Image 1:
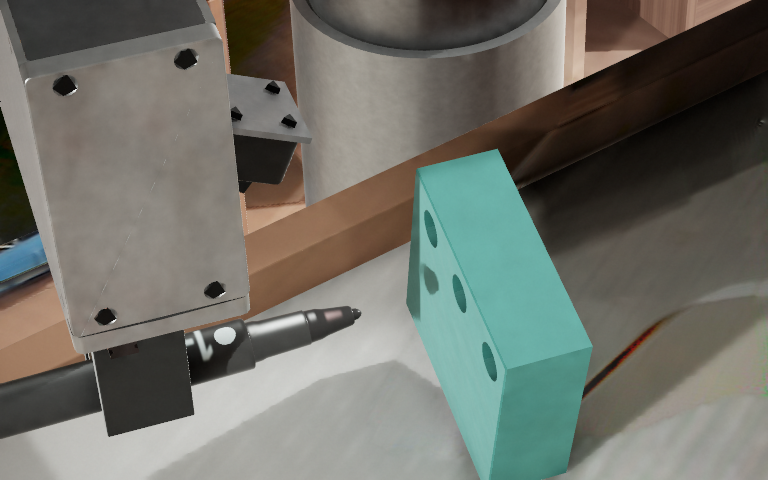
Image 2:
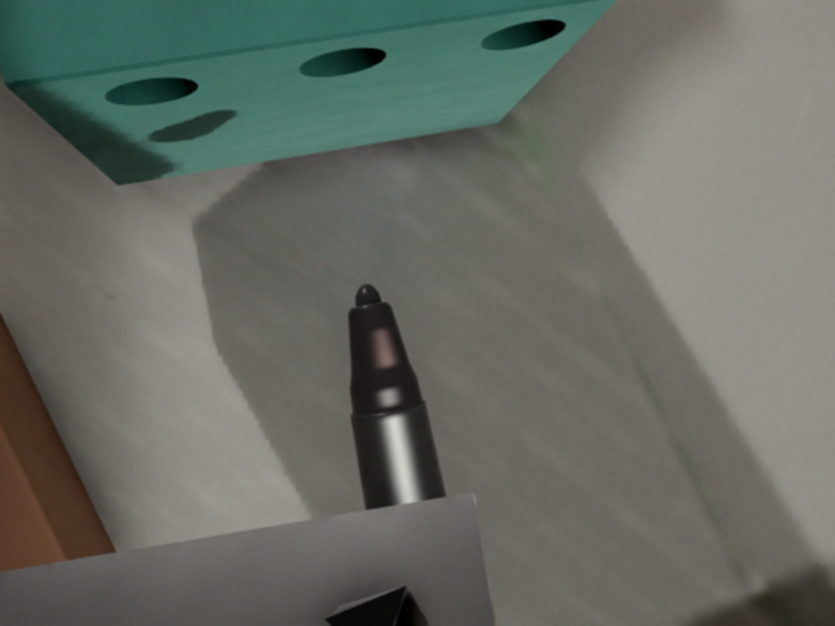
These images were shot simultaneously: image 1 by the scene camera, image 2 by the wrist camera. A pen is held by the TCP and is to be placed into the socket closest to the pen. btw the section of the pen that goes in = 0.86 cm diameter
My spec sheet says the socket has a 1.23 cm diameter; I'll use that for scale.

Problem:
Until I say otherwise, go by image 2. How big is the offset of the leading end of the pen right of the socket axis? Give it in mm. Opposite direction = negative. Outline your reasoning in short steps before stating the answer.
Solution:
Leading end at (365, 284), socket at (342, 62)
Gap along the axis ≈ 30.7 mm
Pushed straight in, it lands at (323, 66)
Its miss has a component of 19.9 px left
Scale that way ≈ 7.22 px/mm
Offset = 19.9 / 7.22 = 2.8 mm
Answer: -2.8
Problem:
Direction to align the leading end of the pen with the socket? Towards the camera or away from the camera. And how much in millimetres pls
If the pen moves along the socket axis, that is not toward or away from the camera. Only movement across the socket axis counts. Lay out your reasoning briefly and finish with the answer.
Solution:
Image 2: leading end at (365, 284), socket at (342, 62)
Image 1: leading end at (361, 312), socket at (459, 293)
Let g be the gap along the axis, d the offset away from image 2's camera, and s the offset to the right in image 2
s ≈ -2.8 mm
In image 2 it looks 29.6 mm out along the axis: 0.96 g + 0.27 d = 29.6
In image 1 it looks -2.0 mm across the axis (down is positive): 0.63 d + 0.78 s = -2.0
Solving: g = 30.8 mm, d = 0.3 mm
Answer: 0.3 mm towards
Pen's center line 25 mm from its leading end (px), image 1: (282, 334)
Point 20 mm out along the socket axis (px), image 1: (397, 309)
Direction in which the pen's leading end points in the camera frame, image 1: [0.95, -0.25, 0.19]
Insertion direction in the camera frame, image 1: [0.95, -0.24, 0.22]
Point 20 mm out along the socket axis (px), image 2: (370, 204)
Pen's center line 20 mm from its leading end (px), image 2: (391, 425)
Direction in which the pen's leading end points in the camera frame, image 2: [-0.18, -0.98, -0.03]
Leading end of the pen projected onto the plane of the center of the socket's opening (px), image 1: (456, 287)
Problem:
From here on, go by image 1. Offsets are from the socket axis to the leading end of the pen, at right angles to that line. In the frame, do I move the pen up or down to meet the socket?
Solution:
down
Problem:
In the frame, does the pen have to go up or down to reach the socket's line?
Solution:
It has to go down in the frame.
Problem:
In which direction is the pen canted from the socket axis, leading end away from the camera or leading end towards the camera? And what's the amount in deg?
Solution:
2° towards
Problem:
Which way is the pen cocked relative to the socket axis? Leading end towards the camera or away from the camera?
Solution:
Towards
